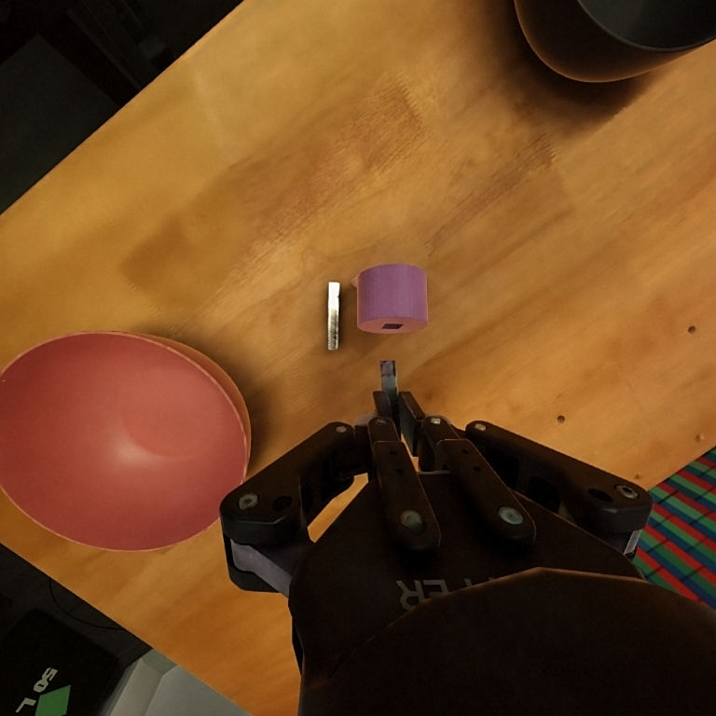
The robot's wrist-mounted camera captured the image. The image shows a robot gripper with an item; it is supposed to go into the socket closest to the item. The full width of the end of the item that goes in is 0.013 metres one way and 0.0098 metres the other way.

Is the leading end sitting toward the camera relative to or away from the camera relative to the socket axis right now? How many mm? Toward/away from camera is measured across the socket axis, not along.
Hard to tell from this view: somewhere between 12.0 mm toward and 0.0 mm. I'd look again from closer, or from another side.
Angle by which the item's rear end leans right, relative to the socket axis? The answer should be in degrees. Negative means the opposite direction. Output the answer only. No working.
2
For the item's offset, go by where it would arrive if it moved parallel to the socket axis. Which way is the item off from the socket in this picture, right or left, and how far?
Left, 3.0 mm
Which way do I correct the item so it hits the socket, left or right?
right
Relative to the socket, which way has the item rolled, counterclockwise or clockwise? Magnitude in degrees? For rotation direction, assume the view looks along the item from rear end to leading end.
17 deg counterclockwise
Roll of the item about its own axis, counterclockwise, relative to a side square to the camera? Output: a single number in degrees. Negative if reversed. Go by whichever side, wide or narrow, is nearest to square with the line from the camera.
4
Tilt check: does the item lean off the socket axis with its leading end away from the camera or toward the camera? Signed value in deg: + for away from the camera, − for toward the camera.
9
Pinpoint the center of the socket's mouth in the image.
[392, 326]
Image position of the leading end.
[388, 362]
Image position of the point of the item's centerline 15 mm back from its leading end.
[389, 385]
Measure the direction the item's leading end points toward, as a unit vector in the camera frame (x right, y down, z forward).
[-0.02, -0.96, 0.27]
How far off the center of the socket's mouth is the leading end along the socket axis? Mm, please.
24.5 mm
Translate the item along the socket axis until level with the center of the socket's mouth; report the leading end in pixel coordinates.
[387, 325]
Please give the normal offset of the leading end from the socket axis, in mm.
4.2
